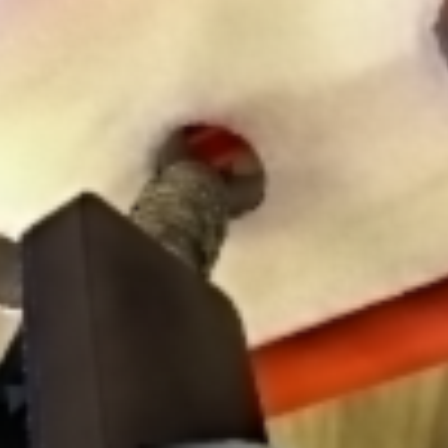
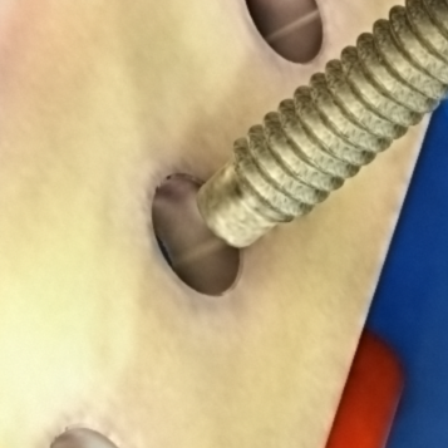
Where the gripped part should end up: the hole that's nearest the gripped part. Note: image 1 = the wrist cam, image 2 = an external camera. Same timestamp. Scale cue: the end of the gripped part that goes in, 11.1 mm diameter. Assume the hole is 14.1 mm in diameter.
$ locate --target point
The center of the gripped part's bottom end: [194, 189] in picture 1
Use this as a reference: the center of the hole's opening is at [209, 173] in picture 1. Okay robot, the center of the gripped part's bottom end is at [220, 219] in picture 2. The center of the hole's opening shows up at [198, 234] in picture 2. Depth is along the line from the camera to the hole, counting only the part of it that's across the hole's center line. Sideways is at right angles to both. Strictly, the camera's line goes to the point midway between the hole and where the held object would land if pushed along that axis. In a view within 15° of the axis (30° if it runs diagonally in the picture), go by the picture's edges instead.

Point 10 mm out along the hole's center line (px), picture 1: [184, 219]
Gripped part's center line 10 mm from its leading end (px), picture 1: [179, 222]
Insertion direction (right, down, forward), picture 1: [0.33, -0.65, 0.68]
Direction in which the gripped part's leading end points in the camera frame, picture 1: [0.21, -0.49, 0.85]
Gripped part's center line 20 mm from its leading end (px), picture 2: [346, 114]
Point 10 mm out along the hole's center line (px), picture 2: [262, 202]
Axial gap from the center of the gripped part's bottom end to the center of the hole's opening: 4.2 mm
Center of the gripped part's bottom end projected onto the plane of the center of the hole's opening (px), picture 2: [193, 233]
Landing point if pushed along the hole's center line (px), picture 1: [205, 170]

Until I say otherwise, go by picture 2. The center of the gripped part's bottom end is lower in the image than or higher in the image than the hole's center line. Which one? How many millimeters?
0.4 mm higher

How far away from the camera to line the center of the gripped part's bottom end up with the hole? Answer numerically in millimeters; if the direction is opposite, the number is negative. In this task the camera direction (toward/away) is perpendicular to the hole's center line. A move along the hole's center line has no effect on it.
0.6

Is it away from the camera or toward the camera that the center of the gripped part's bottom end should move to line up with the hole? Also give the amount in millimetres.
0.6 mm away

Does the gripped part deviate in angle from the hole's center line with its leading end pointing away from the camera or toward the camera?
Toward

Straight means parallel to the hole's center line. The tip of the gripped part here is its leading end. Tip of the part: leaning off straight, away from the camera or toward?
Toward

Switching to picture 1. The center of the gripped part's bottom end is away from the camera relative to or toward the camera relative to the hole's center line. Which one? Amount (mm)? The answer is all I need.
0.0 mm
